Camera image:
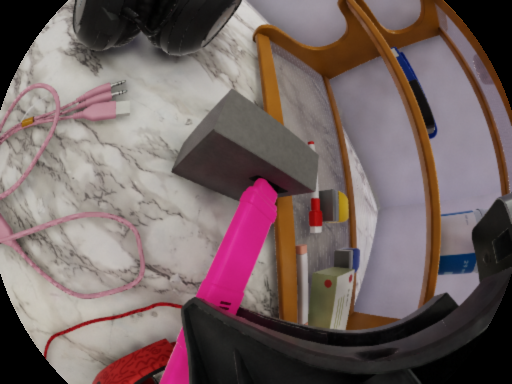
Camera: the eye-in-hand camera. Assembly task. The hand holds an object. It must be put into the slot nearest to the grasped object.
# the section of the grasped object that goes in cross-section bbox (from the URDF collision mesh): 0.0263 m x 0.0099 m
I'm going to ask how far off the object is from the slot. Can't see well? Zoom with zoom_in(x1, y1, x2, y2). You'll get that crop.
zoom_in(130, 110, 320, 300)
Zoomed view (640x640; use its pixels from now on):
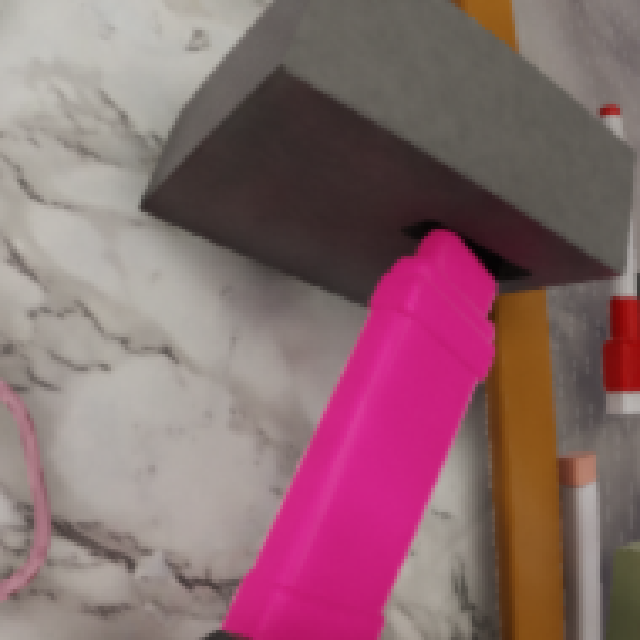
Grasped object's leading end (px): [465, 255]
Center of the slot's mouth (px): [468, 253]
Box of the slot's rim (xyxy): [395, 218, 535, 282]
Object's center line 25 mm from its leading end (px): [415, 374]
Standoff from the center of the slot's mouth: 1.7 mm
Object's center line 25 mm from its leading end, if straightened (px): [438, 385]
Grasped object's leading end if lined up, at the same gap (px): [466, 261]
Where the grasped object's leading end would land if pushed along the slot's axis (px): [467, 246]
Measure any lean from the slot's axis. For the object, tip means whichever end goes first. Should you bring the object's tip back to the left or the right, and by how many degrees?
The left, 10°
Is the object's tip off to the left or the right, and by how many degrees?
The right, 10°
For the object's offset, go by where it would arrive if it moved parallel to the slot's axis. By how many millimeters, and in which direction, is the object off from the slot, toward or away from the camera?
3.2 mm toward the camera
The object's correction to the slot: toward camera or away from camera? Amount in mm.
Away from camera, 3.2 mm.
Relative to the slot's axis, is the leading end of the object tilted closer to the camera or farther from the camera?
Farther
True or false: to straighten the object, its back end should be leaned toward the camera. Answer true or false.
false
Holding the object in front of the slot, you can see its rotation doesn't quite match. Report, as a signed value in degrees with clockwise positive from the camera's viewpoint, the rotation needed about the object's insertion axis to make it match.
-13 degrees
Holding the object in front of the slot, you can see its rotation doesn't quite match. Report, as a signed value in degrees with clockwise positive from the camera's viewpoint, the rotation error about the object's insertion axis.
+13 degrees
